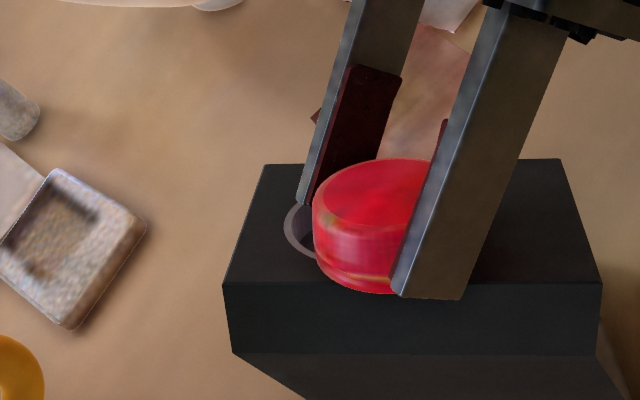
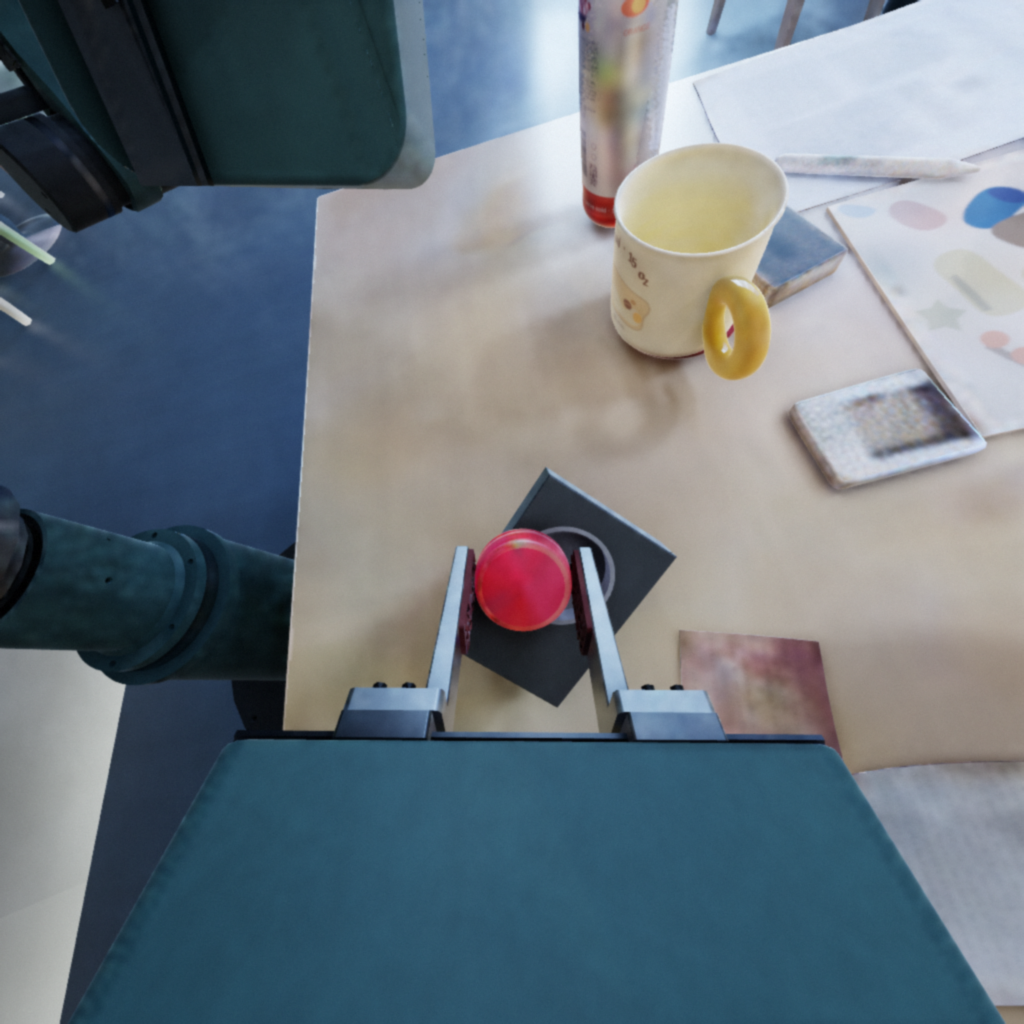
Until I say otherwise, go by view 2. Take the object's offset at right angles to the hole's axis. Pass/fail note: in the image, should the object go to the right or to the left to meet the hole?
To the right
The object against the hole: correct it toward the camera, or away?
away
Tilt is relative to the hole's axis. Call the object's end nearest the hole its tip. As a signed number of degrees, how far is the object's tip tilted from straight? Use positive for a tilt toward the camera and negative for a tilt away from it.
-3°
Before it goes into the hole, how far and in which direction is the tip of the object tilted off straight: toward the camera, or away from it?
3° away from the camera
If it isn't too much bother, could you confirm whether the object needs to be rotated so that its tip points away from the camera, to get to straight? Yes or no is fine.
No
